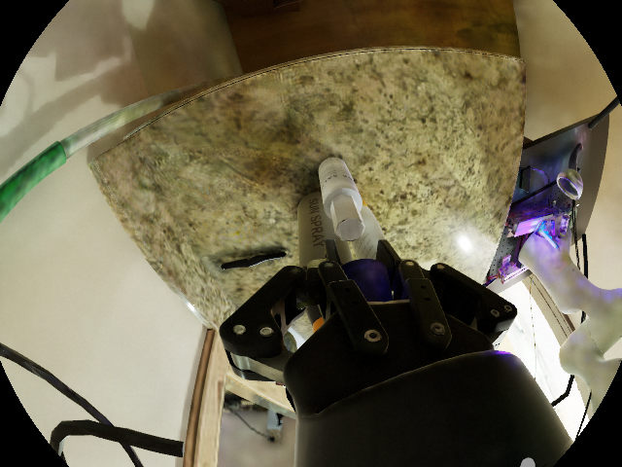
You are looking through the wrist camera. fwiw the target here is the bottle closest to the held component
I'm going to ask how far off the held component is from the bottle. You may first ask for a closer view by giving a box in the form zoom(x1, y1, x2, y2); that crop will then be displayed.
zoom(280, 160, 430, 310)
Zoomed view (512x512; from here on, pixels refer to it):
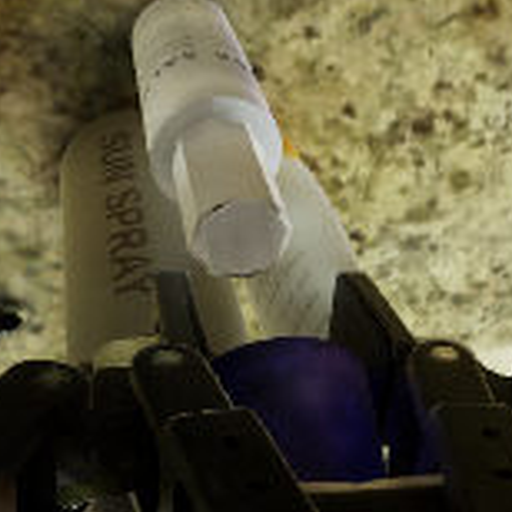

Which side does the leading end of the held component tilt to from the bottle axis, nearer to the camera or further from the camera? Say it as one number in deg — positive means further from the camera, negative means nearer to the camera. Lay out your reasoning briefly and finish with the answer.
If it were straight, the held component would be seen about 50° from end-on
It's seen about 54° from end-on
Its tail end leans 54 - 50 = 4° further from the camera, so its leading end points nearer to the camera
Final answer: -4

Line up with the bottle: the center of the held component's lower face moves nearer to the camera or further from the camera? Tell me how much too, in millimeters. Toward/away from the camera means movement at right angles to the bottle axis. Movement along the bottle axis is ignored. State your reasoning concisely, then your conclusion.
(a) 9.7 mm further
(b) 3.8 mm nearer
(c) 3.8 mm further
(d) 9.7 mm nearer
Leading end at [277, 392], bottle at [240, 239]
Gap along the axis ≈ 37.7 mm
Pushed straight on, it lands at [246, 272]
Its miss has a component of 33.1 px further from the camera
Scale that way ≈ 3.4 px/mm
Offset = 33.1 / 3.4 = 9.7 mm
Final answer: d
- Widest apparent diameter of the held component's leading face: 180 px
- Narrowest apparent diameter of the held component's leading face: 104 px
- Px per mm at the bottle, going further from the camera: 3.5
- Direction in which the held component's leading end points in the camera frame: [0.02, -0.68, 0.73]
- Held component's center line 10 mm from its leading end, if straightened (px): [287, 432]
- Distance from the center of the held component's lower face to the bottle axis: 9.8 mm
